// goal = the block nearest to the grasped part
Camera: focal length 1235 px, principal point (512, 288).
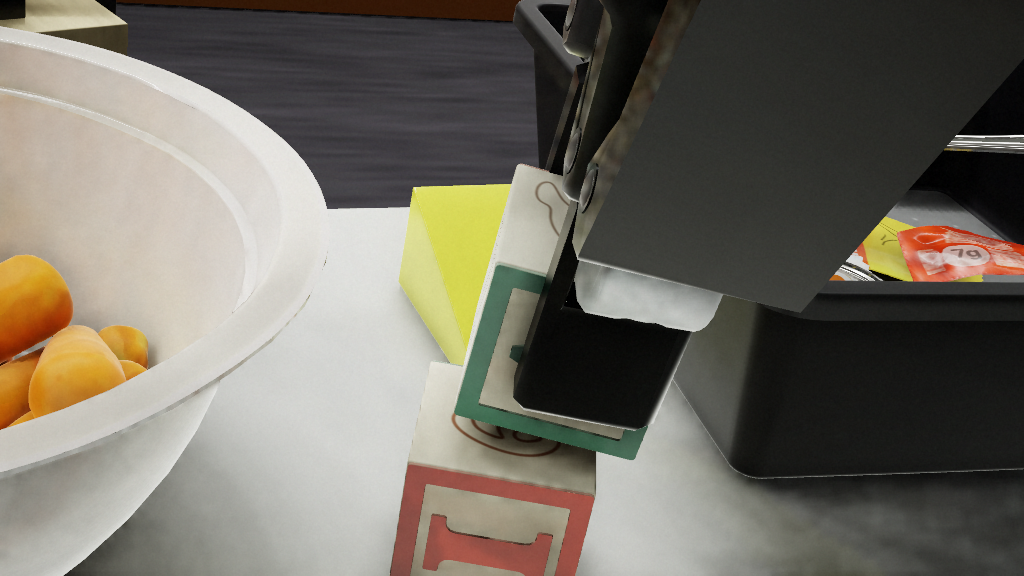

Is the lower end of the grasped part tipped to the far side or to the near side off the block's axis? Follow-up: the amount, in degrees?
far side, 6 deg
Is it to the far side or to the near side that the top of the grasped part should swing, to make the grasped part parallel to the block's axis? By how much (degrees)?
far side, 6 deg
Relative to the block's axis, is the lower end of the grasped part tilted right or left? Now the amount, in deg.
left, 5 deg
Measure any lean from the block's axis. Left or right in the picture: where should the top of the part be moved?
Left
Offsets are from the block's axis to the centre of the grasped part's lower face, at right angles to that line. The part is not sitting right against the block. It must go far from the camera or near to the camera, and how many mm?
Near to the camera, by 6.3 mm.
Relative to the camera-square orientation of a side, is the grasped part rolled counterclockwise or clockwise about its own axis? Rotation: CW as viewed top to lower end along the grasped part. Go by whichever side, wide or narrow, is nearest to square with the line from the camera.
counterclockwise
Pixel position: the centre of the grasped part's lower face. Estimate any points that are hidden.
(551, 378)
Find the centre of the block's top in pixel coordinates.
(508, 423)
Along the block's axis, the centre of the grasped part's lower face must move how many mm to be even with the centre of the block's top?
6.1 mm
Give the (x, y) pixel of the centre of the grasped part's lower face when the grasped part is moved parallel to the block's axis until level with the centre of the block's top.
(544, 408)
